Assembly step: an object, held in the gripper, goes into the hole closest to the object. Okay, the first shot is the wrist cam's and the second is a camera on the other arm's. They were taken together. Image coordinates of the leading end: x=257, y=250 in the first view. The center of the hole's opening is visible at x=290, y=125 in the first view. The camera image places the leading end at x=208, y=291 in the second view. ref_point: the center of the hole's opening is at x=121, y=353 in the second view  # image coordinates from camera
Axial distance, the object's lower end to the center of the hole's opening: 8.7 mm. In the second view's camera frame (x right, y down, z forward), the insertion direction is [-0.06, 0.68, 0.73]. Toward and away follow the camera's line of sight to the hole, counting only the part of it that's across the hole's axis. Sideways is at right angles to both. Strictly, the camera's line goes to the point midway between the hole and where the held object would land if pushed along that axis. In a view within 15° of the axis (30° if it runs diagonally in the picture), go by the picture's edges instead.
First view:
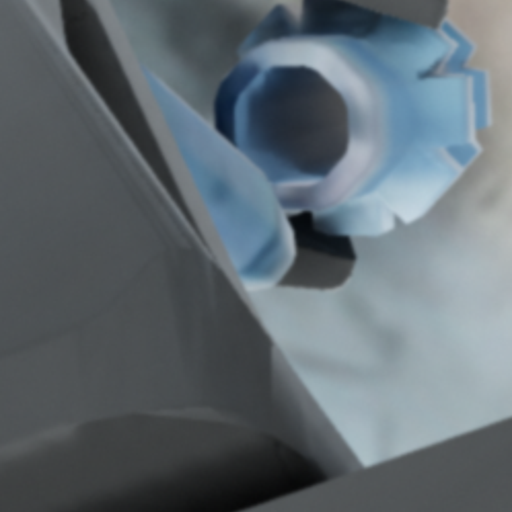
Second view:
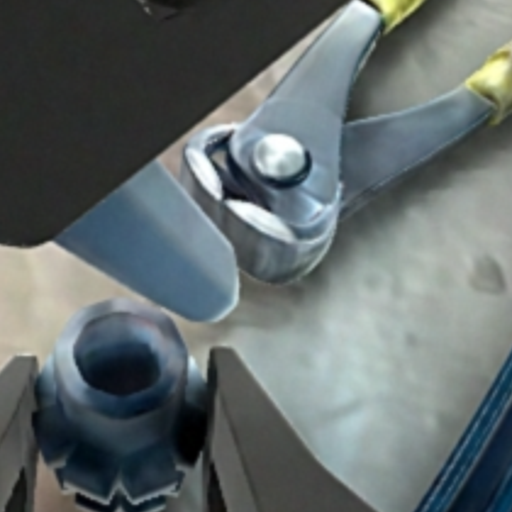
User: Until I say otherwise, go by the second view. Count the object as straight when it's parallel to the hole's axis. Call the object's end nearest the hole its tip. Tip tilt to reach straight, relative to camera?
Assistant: 17.8° toward the camera.

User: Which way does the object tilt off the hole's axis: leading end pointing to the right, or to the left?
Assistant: Right

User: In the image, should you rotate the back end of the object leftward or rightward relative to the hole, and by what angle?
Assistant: Rightward, 19.3°

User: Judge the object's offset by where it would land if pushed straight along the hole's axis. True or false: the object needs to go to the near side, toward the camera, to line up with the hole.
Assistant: True

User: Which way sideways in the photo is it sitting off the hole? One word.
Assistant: right

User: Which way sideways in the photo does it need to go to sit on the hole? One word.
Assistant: left
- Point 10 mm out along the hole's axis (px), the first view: x=254, y=135
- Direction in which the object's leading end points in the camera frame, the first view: [0.45, 0.51, 0.73]
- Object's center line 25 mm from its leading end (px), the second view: x=123, y=219
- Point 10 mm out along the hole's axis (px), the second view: x=121, y=310
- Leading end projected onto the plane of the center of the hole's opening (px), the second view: x=201, y=328
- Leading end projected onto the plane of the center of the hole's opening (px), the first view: x=289, y=237

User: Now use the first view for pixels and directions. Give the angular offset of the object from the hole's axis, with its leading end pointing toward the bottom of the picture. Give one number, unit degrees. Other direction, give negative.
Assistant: +25.9

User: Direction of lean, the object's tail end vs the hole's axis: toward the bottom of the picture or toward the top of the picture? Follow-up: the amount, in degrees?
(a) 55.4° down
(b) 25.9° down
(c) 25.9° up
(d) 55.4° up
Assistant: c
